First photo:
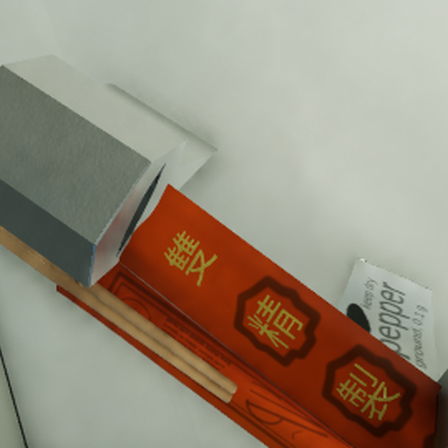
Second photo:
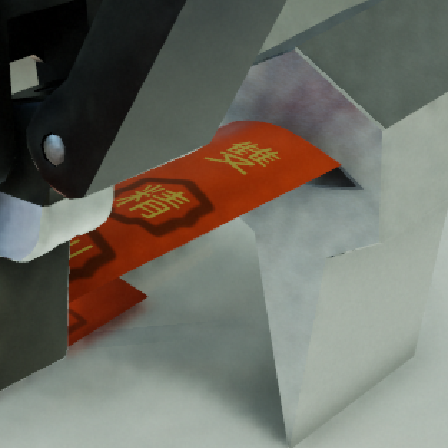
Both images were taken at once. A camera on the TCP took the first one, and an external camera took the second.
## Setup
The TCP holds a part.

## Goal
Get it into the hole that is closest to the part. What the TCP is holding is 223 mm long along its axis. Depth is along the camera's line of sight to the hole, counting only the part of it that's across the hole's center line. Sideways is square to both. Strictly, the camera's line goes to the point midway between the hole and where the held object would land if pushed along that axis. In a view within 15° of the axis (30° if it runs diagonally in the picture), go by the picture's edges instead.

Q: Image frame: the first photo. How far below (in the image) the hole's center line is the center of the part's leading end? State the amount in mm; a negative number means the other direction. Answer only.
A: +2.2

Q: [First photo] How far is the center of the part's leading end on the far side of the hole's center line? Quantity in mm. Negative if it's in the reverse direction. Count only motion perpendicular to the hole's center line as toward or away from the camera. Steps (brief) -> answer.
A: The first photo: leading end at [140, 221], hole at [139, 211]
The second photo: leading end at [288, 140], hole at [292, 161]
Let g be the gap along the axis, d the offset away from the first photo's camera, and s the offset downward in the first photo
s ≈ 2.2 mm
In the first photo it looks 1.7 mm out along the axis: 0.98 g + 0.21 d = 1.7
In the second photo it looks -1.2 mm out along the axis: 0.66 g + 0.71 d + 0.25 s = -1.2
Solving: g = 2.8 mm, d = -5.1 mm
Final answer: -5.1

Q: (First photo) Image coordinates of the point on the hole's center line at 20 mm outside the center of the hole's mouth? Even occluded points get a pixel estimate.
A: [200, 252]

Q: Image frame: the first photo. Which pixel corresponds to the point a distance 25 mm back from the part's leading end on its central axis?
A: [216, 280]

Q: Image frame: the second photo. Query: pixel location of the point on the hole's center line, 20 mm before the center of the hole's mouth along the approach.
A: [232, 197]

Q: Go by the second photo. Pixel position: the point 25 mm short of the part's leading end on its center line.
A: [204, 180]

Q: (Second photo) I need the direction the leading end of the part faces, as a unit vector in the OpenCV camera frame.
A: [0.66, -0.30, 0.69]

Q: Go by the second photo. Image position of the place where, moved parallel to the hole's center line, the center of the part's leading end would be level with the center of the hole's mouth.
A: [296, 136]

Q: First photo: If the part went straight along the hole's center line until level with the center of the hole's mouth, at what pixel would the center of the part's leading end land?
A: [131, 215]
